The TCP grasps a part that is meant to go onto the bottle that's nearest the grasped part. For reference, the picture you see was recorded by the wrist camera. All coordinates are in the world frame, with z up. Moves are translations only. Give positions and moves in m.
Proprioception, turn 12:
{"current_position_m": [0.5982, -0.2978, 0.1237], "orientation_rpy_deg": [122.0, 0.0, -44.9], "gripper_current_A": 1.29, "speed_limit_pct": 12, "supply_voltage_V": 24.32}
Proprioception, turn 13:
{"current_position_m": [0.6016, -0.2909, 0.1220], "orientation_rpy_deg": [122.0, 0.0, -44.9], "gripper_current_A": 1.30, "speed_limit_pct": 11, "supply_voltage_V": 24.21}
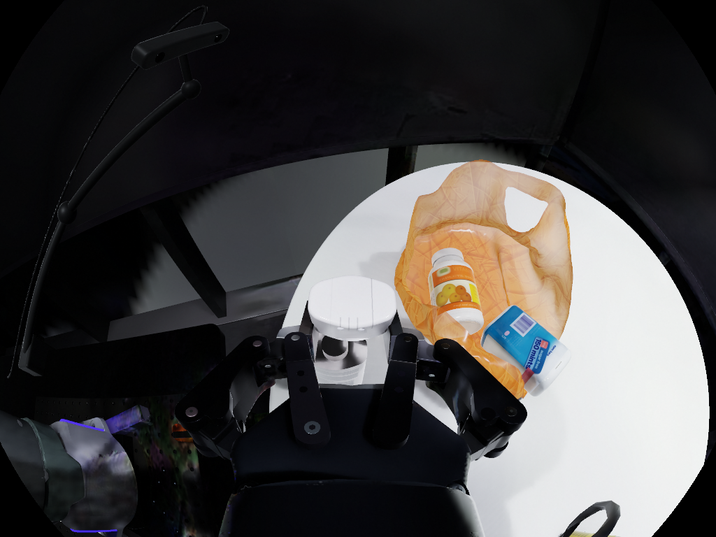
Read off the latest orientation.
[122.0, 0.0, -44.9]
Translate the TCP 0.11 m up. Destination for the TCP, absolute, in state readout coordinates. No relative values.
[0.6016, -0.2909, 0.2320]
